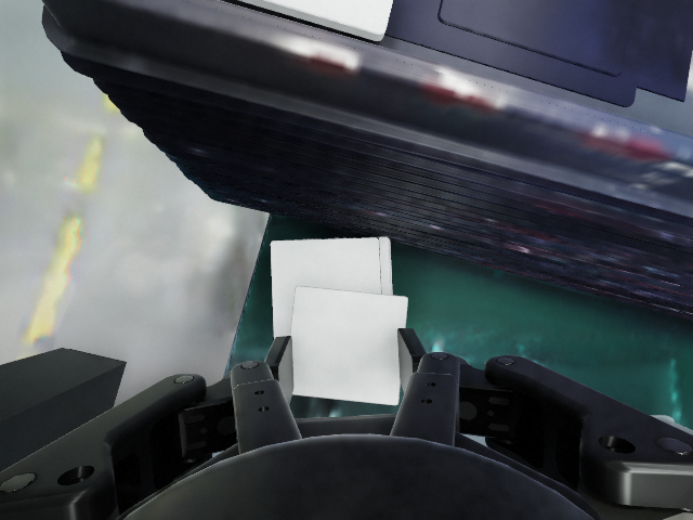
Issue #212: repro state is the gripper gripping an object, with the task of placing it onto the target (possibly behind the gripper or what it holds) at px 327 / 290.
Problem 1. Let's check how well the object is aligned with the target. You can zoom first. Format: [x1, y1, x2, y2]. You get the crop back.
[120, 120, 520, 520]
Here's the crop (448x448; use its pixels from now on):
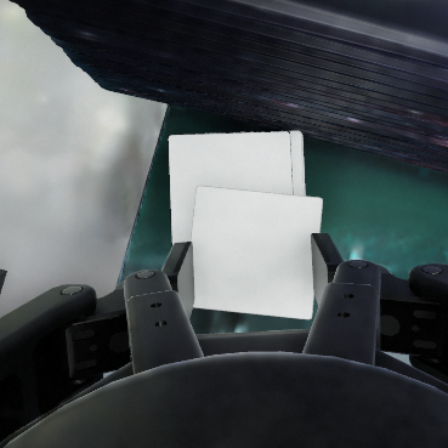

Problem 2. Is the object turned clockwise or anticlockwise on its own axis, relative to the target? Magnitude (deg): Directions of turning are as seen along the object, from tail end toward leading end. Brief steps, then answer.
Across its leading end, its midline runs from (190, 244) to (316, 257)
Matched to the target, that would run from (190, 254) to (317, 248)
So it's rolled about 8° clockwise
Final answer: clockwise, 8°

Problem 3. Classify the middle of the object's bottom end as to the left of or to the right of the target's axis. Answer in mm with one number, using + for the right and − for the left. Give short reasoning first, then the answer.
Leading end at (253, 251), target at (232, 190)
Gap along the axis ≈ 4.3 mm
Pushed straight on, it lands at (252, 249)
Its miss has a component of 20.0 px to the right
Scale that way ≈ 2.58 px/mm
Offset = 20.0 / 2.58 = 7.8 mm
Final answer: 7.8

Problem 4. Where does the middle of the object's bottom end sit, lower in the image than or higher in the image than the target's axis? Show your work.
Leading end at (253, 251), target at (232, 190)
Gap along the axis ≈ 4.3 mm
Pushed straight on, it lands at (252, 249)
Its miss has a component of 58.8 px toward the bottom of the picture
Scale that way ≈ 2.61 px/mm
Offset = 58.8 / 2.61 = 22.5 mm
Final answer: lower

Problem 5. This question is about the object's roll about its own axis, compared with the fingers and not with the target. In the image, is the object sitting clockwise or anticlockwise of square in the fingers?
clockwise

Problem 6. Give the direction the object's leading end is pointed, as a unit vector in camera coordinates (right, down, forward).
[0.00, 0.05, 1.00]

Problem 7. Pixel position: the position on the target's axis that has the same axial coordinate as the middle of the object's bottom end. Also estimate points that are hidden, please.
(233, 191)
